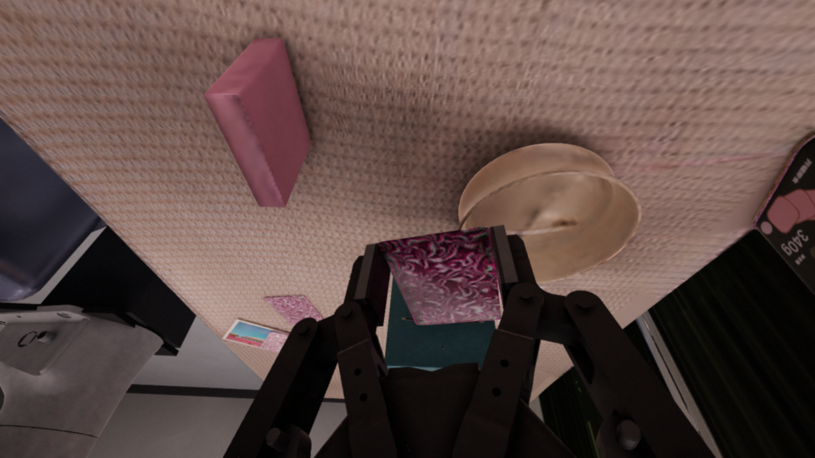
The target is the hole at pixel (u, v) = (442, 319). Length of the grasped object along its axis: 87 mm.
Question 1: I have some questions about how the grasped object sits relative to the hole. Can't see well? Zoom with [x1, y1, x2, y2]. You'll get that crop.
[350, 210, 550, 410]
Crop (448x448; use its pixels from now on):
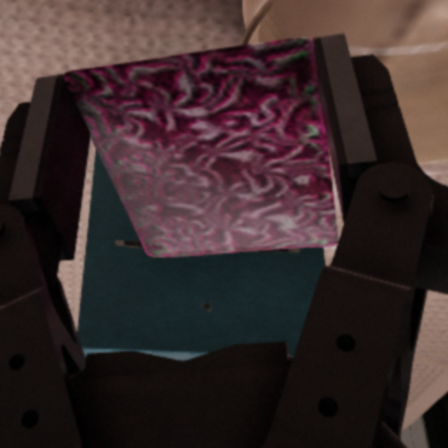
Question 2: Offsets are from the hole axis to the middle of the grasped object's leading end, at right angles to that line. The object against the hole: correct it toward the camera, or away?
away
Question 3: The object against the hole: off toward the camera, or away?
toward the camera
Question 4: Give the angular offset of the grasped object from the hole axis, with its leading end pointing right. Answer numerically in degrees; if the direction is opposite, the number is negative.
11.4
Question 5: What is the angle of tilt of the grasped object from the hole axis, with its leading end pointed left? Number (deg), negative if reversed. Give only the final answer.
-11.4
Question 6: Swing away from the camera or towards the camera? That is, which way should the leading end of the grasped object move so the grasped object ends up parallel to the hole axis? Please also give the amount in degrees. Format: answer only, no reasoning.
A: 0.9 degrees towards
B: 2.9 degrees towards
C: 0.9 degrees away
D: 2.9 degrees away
D
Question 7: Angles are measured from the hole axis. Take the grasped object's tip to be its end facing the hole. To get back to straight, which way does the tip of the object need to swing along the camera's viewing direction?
Away from the camera
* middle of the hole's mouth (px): [206, 244]
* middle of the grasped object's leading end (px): [240, 251]
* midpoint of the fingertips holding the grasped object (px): [193, 92]
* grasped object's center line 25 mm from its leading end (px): [227, 207]
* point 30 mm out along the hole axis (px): [207, 204]
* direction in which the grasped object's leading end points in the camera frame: [0.25, 0.69, 0.68]
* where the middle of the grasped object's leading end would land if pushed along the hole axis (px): [234, 301]
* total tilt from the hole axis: 11.8 degrees
